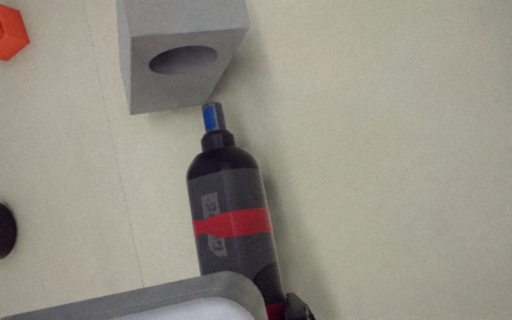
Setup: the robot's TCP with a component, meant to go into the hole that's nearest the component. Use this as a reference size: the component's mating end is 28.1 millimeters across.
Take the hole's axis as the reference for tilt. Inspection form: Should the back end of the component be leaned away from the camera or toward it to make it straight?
The back end should be leaned 6° away from the camera.

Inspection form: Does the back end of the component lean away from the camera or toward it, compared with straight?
The back end leans 6° toward the camera.

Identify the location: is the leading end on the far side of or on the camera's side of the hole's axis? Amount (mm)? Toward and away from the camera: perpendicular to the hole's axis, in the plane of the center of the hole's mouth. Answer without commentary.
Far side, 10 mm

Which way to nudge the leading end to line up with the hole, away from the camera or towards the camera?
Towards
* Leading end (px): (211,106)
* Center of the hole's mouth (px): (184,61)
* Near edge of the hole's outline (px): (180,47)
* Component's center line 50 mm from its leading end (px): (229,207)
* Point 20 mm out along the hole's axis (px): (193,102)
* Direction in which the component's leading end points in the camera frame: [-0.18, -0.96, 0.21]
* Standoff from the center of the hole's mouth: 21 mm
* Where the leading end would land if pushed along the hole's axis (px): (202,65)
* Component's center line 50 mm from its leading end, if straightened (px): (234,206)
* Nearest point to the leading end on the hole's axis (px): (193,104)
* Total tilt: 7 degrees
